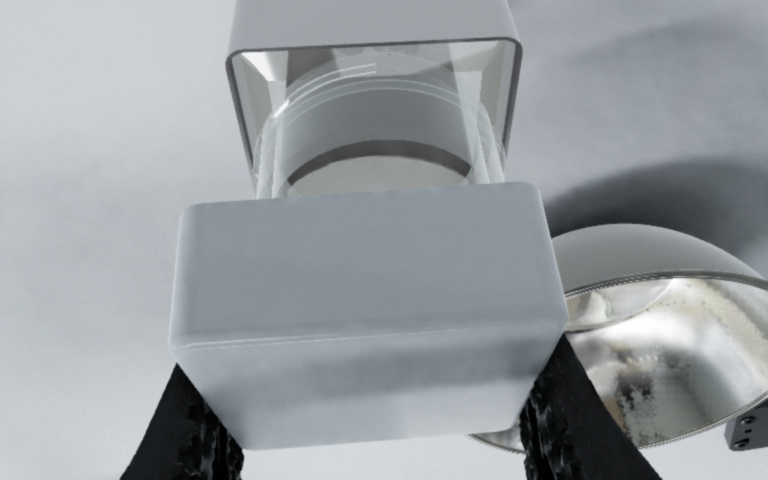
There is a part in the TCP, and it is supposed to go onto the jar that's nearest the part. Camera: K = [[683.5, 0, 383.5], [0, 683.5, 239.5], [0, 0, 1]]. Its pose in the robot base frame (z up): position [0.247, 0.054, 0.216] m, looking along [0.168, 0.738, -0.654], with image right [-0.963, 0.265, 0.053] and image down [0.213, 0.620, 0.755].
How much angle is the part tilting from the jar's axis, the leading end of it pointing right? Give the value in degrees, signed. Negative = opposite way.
-1

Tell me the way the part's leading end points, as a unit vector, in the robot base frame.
[-0.02, -0.17, -0.99]

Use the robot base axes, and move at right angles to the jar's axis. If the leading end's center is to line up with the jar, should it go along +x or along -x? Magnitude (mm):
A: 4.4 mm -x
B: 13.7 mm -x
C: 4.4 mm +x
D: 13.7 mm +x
A

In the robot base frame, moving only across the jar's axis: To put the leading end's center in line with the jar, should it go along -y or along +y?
-y

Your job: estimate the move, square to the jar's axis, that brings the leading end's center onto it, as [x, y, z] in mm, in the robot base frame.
[-4.4, -1.5, 0.0]

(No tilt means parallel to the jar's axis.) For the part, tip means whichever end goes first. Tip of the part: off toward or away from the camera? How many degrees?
Toward, 10°

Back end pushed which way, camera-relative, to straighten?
Toward the camera.

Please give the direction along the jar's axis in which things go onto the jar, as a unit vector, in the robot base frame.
[0.00, 0.00, -1.00]

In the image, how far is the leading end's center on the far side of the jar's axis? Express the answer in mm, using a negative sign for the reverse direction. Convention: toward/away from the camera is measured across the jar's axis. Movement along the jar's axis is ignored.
2.5

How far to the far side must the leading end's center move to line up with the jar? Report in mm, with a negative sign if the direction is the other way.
-2.5
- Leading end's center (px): [366, 278]
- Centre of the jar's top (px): [382, 225]
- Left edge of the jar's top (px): [255, 232]
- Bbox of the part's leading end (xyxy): [173, 178, 544, 348]
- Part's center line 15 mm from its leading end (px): [371, 349]
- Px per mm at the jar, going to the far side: 3.3
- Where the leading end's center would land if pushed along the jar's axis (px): [364, 234]
